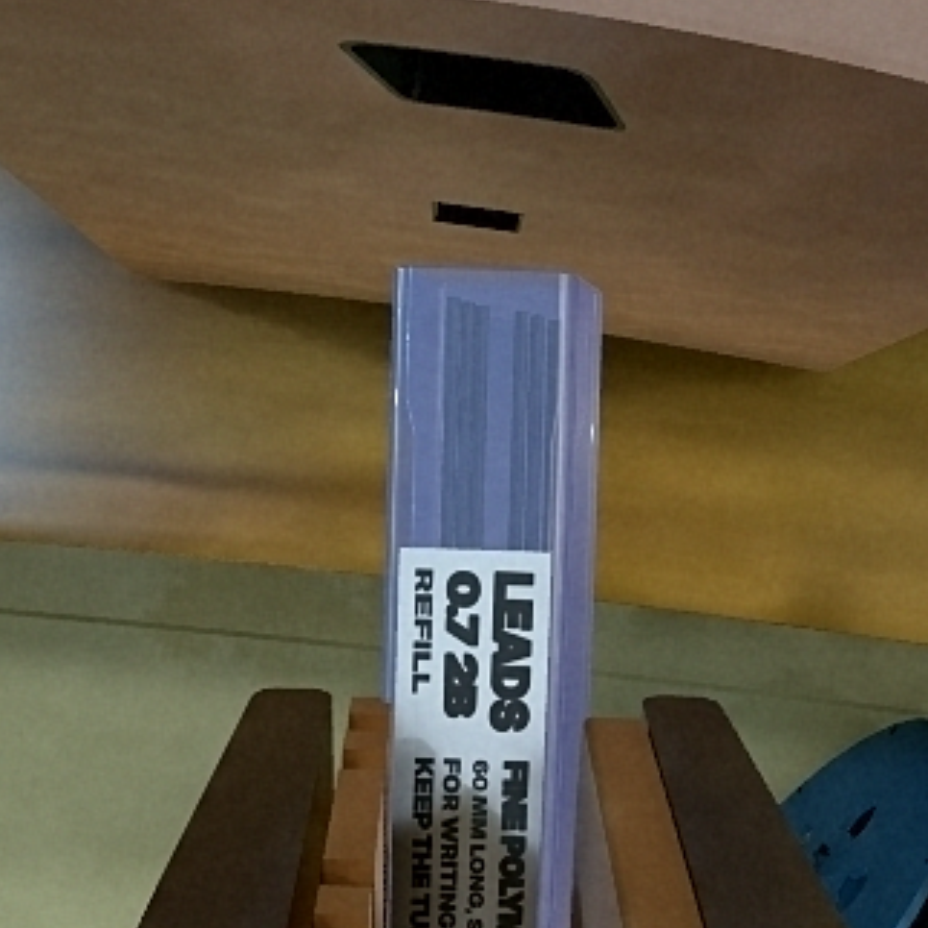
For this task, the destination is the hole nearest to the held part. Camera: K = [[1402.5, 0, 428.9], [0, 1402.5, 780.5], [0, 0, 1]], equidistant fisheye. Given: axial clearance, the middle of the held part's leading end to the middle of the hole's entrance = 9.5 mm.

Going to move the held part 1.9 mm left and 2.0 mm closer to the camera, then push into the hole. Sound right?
Not yet. Tilt the held part's tail end 6° left, pivoting on its leading end. Then make that move, and slide it straight in.
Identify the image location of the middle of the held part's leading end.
[501, 277]
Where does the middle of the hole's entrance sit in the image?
[489, 86]
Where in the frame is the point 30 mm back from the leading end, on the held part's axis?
[482, 866]
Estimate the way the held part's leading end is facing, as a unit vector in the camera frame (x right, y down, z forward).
[0.03, -0.99, -0.16]
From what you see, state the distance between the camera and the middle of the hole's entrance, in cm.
7.2 cm
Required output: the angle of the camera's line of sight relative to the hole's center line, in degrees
71°
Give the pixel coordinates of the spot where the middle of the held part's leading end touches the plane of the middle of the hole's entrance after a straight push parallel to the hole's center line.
[525, 103]
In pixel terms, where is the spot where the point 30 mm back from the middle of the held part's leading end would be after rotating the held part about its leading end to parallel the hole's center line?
[420, 860]
